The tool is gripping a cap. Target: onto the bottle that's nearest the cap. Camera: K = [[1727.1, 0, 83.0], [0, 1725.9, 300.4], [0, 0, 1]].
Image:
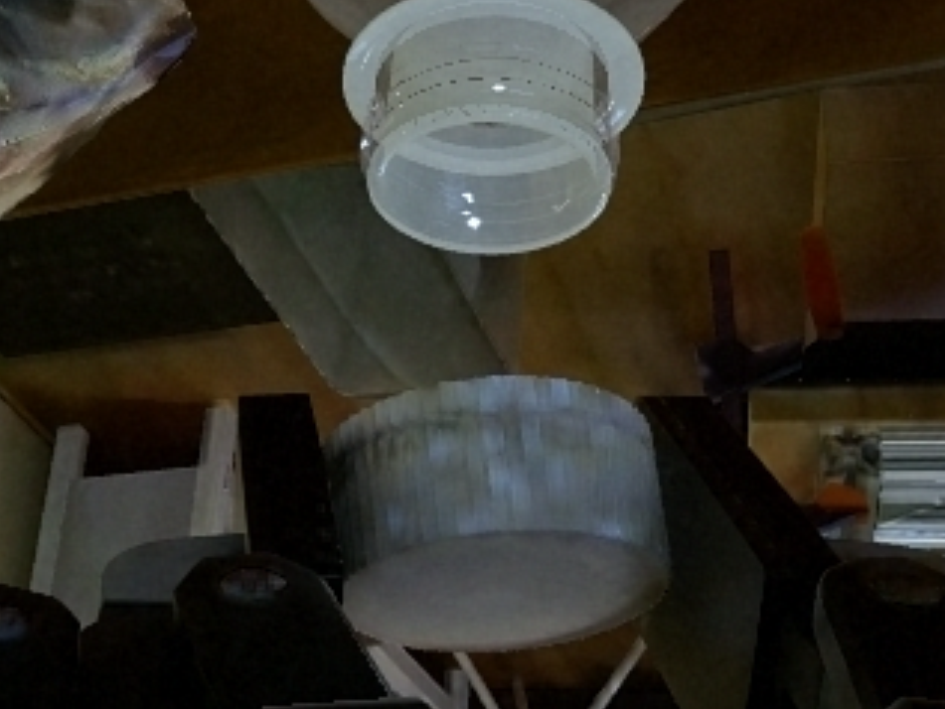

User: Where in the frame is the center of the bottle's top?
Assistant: (487, 189)

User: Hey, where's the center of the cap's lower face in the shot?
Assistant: (480, 450)

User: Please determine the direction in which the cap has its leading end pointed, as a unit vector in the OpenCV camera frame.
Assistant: [0.00, -0.85, 0.52]

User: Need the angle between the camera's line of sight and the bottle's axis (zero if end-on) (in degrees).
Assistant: 54.1 degrees

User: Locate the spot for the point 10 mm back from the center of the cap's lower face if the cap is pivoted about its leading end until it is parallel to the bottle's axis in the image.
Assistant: (477, 548)

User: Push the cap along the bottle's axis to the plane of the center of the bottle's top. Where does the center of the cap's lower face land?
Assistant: (491, 166)

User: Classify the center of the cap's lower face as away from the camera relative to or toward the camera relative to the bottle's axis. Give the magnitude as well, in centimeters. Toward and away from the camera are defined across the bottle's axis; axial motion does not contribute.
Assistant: toward, 0.4 cm

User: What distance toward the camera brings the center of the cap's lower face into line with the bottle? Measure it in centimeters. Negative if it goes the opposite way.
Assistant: -0.4

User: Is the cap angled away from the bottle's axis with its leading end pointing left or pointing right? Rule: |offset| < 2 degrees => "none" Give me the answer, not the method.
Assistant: left
